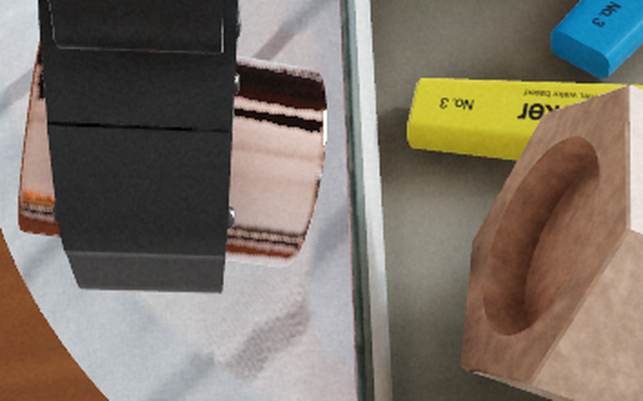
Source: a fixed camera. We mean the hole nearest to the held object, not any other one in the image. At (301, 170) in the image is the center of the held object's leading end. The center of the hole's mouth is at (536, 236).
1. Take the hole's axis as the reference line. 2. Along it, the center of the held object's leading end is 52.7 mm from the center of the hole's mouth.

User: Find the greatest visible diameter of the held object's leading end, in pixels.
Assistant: 199

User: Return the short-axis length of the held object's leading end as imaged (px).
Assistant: 42

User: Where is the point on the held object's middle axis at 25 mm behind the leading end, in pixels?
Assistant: (186, 152)

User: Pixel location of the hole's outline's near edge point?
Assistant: (582, 251)

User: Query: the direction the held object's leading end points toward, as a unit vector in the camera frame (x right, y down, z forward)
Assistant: [0.97, 0.13, 0.20]

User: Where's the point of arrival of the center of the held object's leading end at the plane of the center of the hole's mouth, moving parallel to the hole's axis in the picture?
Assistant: (517, 251)

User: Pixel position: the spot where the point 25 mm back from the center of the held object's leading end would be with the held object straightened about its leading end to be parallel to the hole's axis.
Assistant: (191, 128)

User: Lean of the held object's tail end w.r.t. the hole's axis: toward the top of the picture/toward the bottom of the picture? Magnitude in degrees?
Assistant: 11 degrees down

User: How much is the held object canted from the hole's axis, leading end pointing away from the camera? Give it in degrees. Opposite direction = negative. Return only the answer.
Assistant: 3

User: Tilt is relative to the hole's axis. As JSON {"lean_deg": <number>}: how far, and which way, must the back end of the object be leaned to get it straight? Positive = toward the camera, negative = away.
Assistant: {"lean_deg": -3}

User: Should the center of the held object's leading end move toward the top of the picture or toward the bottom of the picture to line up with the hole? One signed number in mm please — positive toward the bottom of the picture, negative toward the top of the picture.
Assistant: -5

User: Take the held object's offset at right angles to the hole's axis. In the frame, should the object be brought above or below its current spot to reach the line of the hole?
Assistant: Above

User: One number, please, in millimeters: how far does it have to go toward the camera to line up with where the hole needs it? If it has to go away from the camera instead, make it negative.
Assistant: +7 mm
